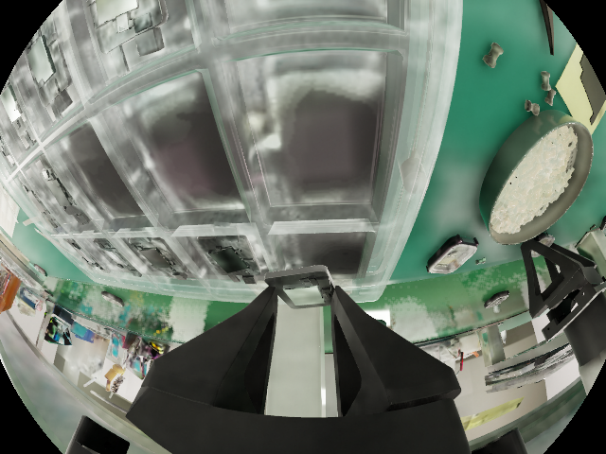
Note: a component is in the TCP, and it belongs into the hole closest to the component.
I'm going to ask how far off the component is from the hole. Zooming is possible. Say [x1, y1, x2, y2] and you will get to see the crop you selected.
[180, 160, 450, 430]
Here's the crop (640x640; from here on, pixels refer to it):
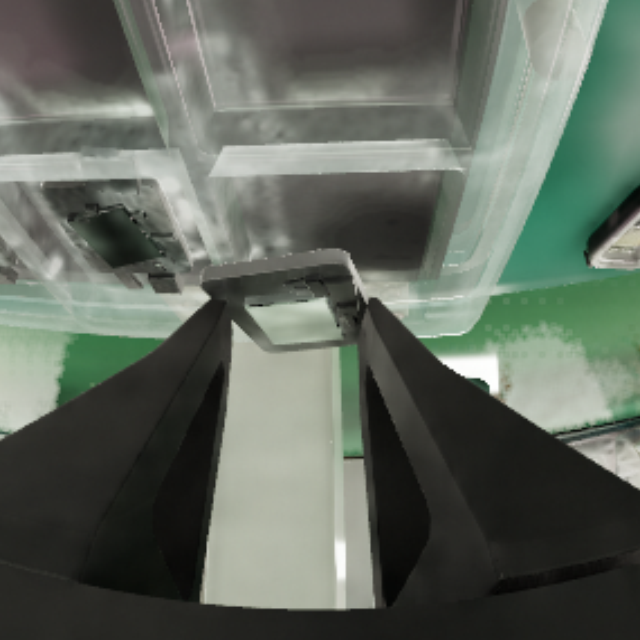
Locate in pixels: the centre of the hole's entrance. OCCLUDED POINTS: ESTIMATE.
x=340, y=266
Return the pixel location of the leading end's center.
x=299, y=302
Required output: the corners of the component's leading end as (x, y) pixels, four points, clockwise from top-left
x=196, y=266, x=344, y=245, x=383, y=328, x=266, y=342
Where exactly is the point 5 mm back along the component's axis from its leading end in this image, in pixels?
x=298, y=323
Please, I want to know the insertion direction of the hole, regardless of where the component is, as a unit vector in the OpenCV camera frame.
[0.02, -0.75, 0.66]
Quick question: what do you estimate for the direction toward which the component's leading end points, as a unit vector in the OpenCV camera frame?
[0.03, -0.74, 0.67]
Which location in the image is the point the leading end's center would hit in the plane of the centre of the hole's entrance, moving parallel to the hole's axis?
x=299, y=263
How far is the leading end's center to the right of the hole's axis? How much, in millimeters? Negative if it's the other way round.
-9
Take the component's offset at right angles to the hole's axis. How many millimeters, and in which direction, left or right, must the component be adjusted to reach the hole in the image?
9 mm, right
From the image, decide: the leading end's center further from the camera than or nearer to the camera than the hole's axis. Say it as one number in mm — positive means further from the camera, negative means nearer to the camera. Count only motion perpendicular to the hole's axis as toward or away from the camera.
-1
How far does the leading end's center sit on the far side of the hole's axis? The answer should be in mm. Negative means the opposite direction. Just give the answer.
-1
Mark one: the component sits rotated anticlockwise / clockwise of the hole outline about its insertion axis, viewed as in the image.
anticlockwise
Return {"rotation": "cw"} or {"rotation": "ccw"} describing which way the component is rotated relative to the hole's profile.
{"rotation": "ccw"}
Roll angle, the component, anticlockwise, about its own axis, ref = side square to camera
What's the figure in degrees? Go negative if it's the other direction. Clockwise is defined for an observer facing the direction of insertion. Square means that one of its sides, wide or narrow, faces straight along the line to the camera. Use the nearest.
18
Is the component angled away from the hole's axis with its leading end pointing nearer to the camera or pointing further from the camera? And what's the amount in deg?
1° further
